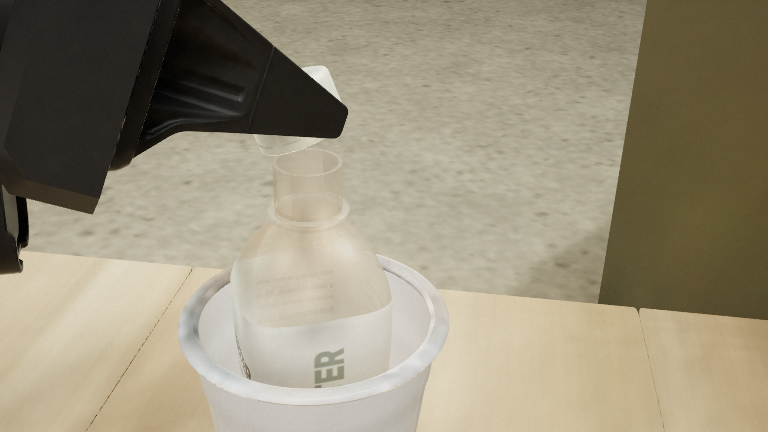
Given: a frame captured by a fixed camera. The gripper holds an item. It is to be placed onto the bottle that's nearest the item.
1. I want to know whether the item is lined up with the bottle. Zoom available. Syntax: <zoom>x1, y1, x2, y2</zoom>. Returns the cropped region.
<zoom>230, 70, 360, 200</zoom>
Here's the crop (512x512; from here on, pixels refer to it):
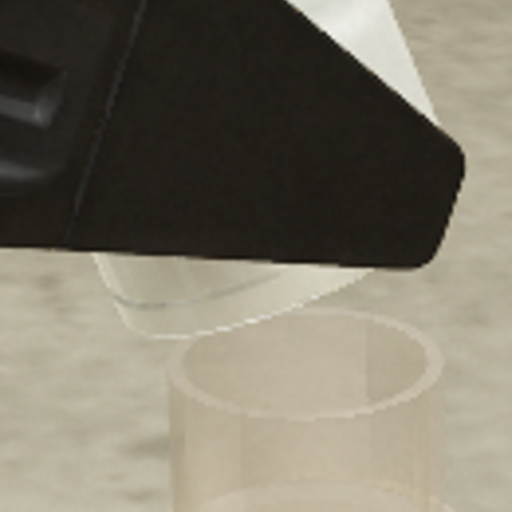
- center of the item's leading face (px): (294, 252)
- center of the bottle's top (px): (305, 360)
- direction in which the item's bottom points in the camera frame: [0.35, 0.85, 0.39]
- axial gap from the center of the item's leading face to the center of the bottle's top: 10.4 mm
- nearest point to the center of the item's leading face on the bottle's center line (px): (302, 253)
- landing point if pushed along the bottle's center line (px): (296, 359)

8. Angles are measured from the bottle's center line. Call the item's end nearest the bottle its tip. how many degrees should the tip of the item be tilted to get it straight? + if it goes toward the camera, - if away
-5°

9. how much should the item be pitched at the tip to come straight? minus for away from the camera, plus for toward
-5°

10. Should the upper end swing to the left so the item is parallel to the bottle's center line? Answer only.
no

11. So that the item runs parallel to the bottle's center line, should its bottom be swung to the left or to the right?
left
